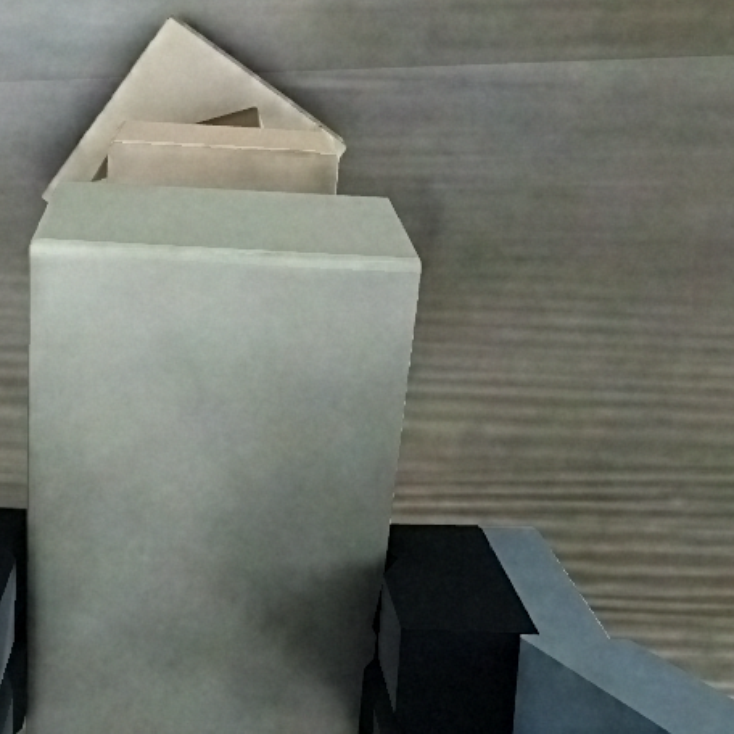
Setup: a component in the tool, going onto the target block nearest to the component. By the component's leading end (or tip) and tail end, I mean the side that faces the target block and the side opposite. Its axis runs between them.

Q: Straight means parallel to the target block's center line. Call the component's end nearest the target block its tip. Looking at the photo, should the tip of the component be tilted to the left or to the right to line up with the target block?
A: To the right.

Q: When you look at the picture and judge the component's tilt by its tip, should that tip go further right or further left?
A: The tip should go further right.

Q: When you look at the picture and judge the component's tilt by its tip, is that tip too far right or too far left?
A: The tip is too far left.

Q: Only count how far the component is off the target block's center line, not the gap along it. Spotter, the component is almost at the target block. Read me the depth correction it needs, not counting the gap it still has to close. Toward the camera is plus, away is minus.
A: -4.0 mm

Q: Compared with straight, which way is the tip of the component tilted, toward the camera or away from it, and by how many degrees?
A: Toward the camera, 6°

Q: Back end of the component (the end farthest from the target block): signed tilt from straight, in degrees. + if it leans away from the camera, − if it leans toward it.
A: 6°
